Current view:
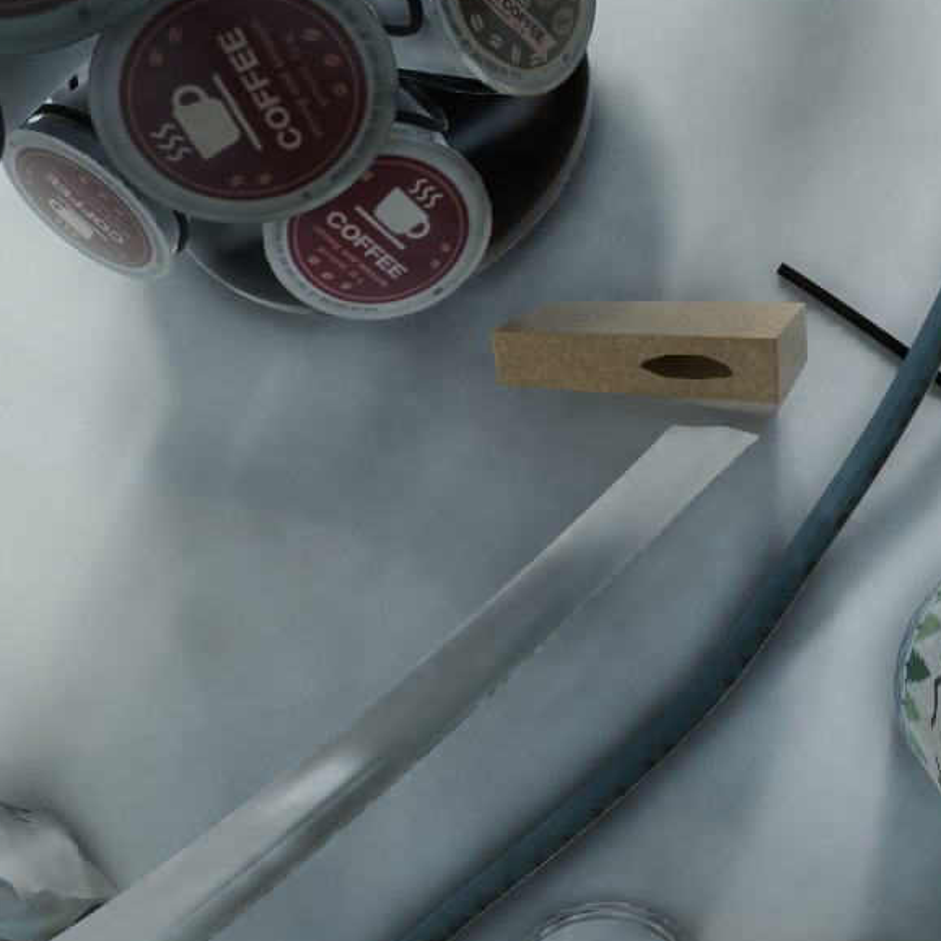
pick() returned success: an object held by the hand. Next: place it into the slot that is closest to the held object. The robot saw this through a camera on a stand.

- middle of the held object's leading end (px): (715,428)
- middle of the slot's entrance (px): (685,366)
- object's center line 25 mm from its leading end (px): (672,484)
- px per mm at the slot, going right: 5.4
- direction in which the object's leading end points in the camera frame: [0.64, -0.27, 0.72]
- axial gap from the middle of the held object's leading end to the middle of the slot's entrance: 2 mm
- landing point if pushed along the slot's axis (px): (719,424)

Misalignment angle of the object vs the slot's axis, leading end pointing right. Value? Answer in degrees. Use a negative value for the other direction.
-2.9

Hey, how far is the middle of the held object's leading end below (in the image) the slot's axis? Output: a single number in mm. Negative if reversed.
+8

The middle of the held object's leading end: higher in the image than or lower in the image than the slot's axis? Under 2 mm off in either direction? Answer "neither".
lower

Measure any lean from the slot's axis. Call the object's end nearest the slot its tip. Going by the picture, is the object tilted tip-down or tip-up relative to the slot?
tip-down

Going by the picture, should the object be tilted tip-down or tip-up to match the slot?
tip-up

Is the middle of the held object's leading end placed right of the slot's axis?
yes
